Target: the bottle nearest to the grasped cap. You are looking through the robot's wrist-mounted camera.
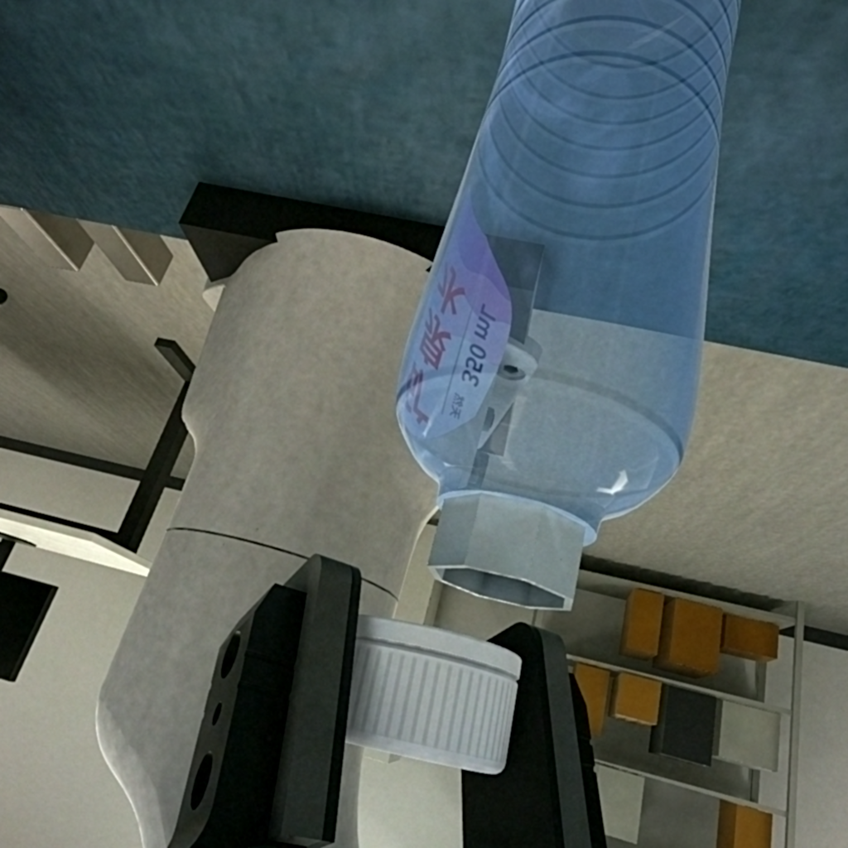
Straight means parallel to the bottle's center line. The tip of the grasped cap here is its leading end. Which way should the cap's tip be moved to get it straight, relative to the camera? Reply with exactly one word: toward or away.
toward

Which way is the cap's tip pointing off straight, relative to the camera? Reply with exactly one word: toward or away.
away

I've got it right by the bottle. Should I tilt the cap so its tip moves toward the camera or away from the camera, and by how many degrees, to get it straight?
Tip toward the camera, 2°

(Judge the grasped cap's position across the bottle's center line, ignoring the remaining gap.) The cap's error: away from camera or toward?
Toward the camera.

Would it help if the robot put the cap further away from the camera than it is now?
Yes

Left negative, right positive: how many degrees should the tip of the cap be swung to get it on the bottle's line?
3°

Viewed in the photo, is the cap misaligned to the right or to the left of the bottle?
Left

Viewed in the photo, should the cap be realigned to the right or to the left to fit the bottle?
Right

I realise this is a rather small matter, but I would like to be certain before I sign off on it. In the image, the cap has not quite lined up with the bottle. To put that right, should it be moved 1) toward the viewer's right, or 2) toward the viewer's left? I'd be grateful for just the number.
1
